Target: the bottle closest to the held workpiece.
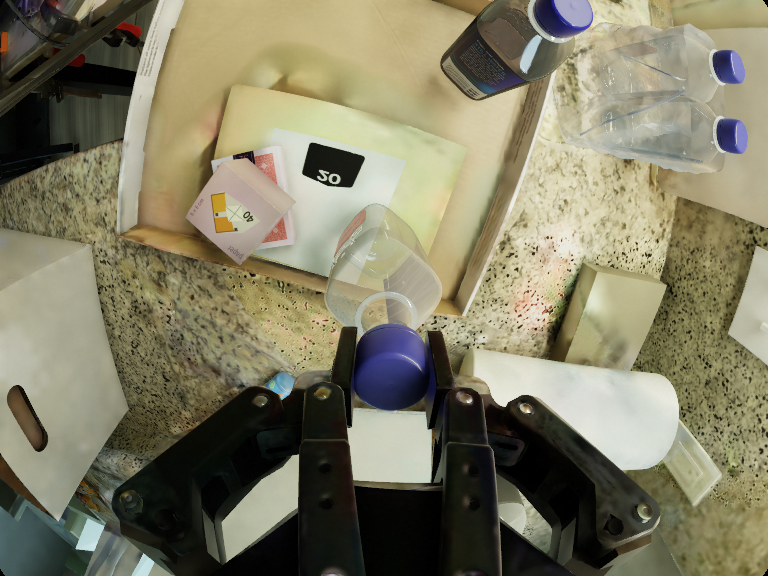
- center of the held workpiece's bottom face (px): [391, 352]
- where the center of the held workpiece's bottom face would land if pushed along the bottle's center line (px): [388, 330]
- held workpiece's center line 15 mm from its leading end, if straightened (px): [393, 374]
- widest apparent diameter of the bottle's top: 49 px
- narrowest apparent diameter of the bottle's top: 40 px
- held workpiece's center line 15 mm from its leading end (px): [391, 374]
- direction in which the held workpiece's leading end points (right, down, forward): [0.01, -0.41, 0.91]
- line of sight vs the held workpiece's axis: 35°
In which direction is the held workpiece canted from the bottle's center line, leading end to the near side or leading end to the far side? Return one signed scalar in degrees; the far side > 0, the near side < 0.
1
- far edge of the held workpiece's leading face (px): [394, 378]
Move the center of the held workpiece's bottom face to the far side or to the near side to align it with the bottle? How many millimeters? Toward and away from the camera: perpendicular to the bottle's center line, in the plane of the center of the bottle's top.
5 mm to the far side
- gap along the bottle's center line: 17 mm
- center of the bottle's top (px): [388, 340]
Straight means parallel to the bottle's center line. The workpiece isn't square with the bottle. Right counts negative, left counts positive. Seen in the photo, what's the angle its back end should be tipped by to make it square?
-4°
